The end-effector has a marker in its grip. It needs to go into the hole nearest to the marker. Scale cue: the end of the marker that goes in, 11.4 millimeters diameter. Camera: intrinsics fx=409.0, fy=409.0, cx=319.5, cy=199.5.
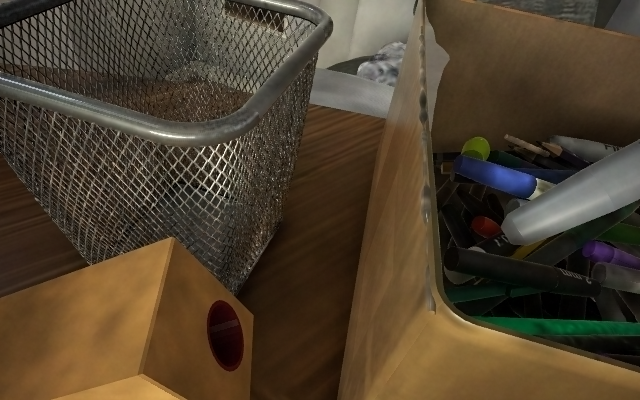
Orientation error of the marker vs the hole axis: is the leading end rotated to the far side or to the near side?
Far side
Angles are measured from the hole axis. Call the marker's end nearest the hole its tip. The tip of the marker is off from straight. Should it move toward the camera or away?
toward
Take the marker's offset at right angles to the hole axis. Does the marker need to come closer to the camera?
Yes.
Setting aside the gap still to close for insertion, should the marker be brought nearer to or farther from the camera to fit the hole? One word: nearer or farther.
nearer
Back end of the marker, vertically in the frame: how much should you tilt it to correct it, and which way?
9.9°, down
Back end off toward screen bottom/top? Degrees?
Toward screen top, 9.9°
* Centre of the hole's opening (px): (226, 334)
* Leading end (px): (505, 235)
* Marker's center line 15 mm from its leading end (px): (567, 205)
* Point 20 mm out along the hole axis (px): (295, 314)
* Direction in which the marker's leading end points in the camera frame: [-0.80, 0.50, 0.32]
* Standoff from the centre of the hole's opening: 75.4 mm
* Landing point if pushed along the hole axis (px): (232, 317)
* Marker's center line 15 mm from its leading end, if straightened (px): (570, 216)
